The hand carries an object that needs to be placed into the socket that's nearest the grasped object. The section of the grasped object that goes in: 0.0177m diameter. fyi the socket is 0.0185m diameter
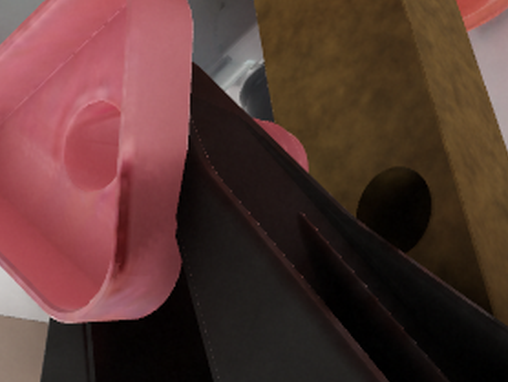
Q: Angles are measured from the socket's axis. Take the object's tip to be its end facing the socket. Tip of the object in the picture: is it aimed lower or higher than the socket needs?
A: higher

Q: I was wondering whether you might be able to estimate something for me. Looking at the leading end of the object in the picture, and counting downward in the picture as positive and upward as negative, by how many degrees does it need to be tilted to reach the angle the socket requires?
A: +8°

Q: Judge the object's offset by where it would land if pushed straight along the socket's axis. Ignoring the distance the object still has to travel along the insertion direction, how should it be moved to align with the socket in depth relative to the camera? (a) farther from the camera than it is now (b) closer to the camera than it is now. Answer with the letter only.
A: b

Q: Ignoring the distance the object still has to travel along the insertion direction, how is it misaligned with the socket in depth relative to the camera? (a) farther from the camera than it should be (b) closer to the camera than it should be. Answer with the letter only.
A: a

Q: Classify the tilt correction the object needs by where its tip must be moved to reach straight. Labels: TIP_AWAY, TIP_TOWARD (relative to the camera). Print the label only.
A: TIP_TOWARD

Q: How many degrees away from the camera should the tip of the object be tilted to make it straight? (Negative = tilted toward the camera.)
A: -9°
